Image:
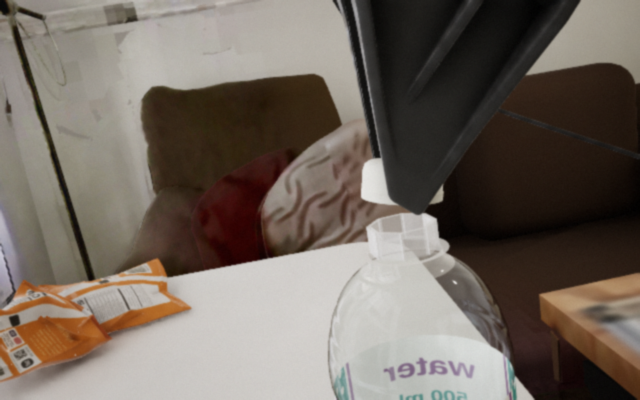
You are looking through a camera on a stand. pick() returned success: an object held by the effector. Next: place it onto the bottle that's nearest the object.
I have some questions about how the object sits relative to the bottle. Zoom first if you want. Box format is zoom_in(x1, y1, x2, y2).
zoom_in(320, 130, 470, 280)
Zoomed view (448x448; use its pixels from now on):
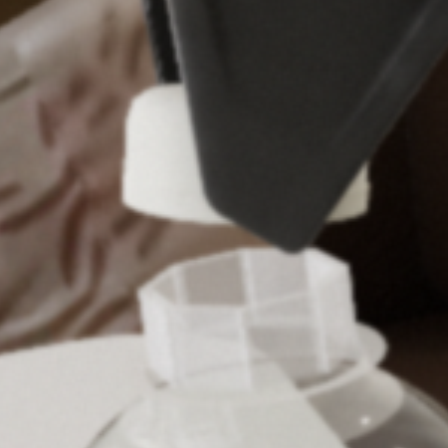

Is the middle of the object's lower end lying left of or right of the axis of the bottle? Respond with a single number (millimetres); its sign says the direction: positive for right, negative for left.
+1.4

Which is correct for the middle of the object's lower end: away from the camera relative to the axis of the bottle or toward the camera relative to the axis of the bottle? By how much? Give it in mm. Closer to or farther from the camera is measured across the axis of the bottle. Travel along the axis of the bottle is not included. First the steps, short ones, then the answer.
Leading end at (244, 202), bottle at (241, 278)
Gap along the axis ≈ 5.2 mm
Pushed straight on, it lands at (249, 244)
Its miss has a component of 32.6 px away from the camera
Scale that way ≈ 2.47 px/mm
Offset = 32.6 / 2.47 = 13.2 mm
Answer: 13.2 mm away

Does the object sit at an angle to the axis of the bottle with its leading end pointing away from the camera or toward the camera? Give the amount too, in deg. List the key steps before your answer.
If it were straight, the object would be seen about 75° from end-on
It's seen about 80° from end-on
Its top leans 80 - 75 = 5° away from the camera, so its leading end points toward the camera
Answer: 5 degrees toward
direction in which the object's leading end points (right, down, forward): [-0.01, 0.98, 0.18]
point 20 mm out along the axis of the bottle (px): (218, 103)
